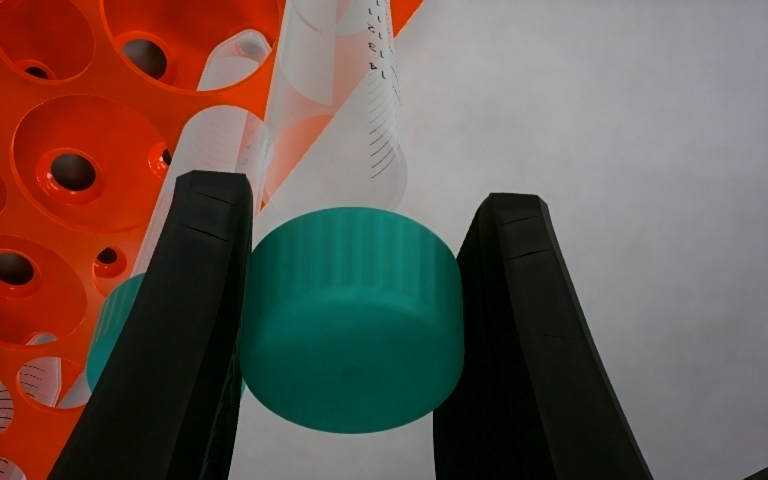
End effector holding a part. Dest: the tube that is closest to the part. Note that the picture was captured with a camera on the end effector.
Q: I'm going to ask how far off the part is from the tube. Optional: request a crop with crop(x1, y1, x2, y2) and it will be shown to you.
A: crop(160, 0, 620, 460)
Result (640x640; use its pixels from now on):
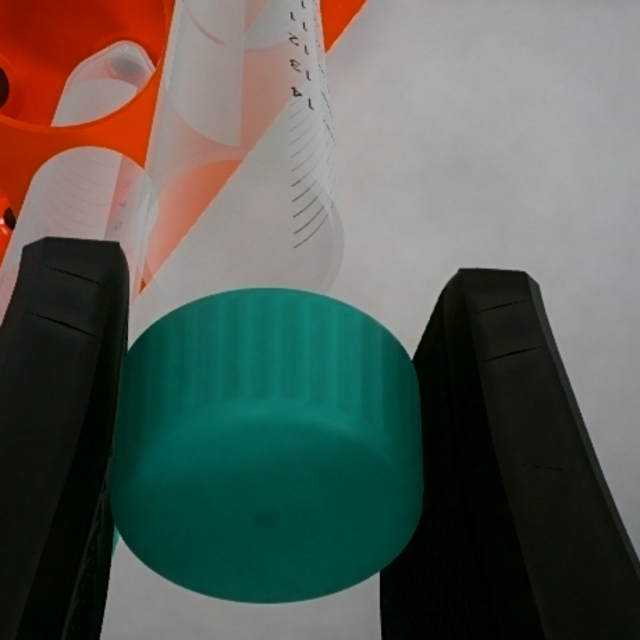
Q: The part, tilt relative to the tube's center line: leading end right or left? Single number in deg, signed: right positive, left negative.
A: 0
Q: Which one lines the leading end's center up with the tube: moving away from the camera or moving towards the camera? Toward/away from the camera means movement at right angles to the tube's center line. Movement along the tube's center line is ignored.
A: Towards
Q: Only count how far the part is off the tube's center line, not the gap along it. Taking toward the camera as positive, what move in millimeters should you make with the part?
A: 3 mm
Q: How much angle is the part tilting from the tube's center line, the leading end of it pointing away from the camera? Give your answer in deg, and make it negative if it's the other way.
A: -8
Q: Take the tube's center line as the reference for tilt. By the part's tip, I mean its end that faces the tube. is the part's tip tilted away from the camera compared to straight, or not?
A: no
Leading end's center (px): [268, 399]
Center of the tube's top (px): [239, 245]
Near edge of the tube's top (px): [239, 148]
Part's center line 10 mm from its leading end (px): [267, 510]
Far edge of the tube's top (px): [238, 333]
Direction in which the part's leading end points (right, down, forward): [-0.02, -0.68, 0.73]
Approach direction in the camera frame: [-0.03, -0.56, 0.82]
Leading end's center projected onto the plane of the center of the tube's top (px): [267, 276]
